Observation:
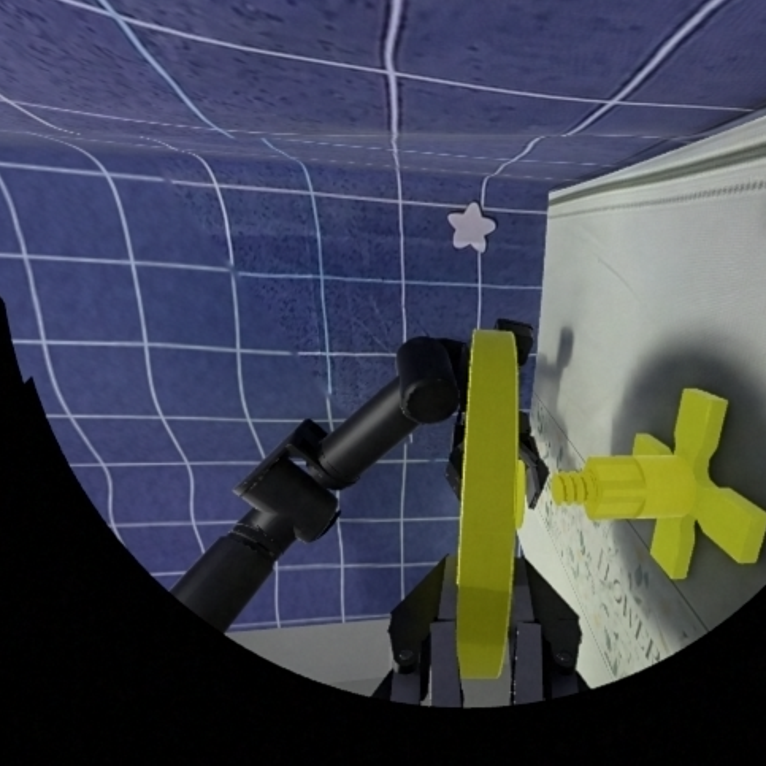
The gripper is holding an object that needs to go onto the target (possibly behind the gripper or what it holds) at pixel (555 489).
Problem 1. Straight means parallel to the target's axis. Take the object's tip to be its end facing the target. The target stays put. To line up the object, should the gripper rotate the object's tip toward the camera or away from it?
Rotate the tip 7° away from the camera.

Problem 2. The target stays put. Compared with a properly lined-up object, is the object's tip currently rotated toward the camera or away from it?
The tip is rotated 7° toward the camera.

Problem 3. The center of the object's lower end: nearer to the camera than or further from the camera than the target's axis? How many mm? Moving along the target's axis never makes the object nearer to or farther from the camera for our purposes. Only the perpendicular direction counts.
Unclear from this view: probably between 8.0 mm nearer and 6.0 mm further. A closer look or another angle would help.

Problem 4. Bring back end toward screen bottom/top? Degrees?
Toward screen bottom, 4°

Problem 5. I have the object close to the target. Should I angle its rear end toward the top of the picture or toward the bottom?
Bottom
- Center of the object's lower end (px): (521, 494)
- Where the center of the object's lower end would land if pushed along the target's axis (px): (558, 493)
